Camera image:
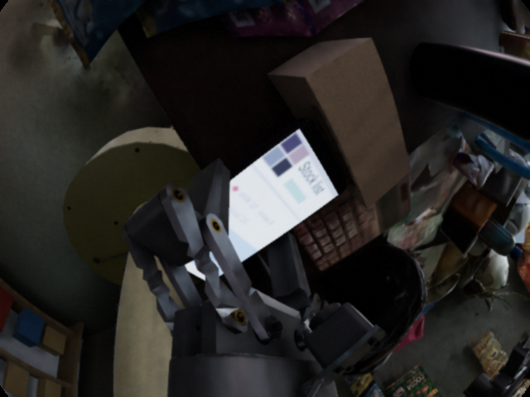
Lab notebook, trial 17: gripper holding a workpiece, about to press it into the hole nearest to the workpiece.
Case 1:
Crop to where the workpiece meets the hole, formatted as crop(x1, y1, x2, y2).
crop(210, 40, 410, 240)
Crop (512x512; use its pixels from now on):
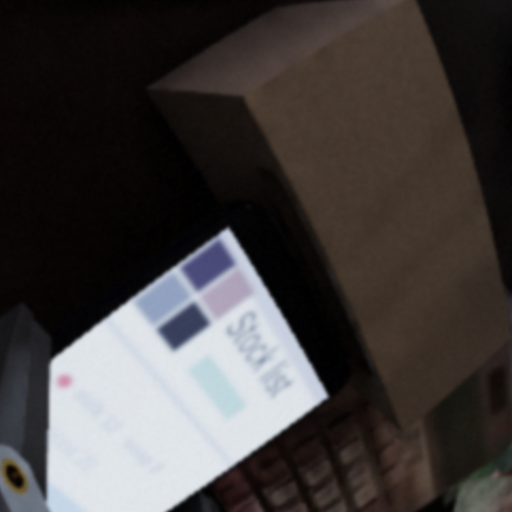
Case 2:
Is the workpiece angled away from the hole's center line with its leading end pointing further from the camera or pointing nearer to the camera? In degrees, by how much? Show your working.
If it were straight, the workpiece would be seen about 75° from end-on
It's seen about 78° from end-on
Its back end leans 78 - 75 = 3° further from the camera, so its leading end points nearer to the camera
So: Nearer, 3°
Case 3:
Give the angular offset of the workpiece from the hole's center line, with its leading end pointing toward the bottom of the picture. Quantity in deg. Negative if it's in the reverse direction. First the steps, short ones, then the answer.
Leading end at [311, 290]
50 mm back along its center line: [168, 395]
If it were straight, that would be at [171, 399]
The difference has a component of 4.6 px toward the top of the picture
At about 3.58 px/mm, that's 4.6 / 3.58 = 1.3 mm
Its back end leans asin(1.3 / 50) = 1° that way, so its leading end points toward the bottom of the picture
So: 1
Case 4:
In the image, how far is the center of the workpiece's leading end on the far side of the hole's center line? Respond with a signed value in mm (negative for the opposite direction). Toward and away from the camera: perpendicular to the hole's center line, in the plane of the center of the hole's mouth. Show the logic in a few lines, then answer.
Leading end at [311, 290], hole at [324, 282]
Gap along the axis ≈ 2.1 mm
Pushed straight in, it lands at [317, 286]
Its miss has a component of 8.1 px further from the camera
Scale that way ≈ 0.98 px/mm
Offset = 8.1 / 0.98 = 8.3 mm
So: 8.3
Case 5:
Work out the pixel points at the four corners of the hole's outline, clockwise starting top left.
[254, 164], [275, 171], [375, 380], [356, 364]
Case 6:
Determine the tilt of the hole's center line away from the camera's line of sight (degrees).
74°
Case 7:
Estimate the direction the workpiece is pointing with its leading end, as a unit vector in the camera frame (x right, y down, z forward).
[0.80, -0.59, -0.16]
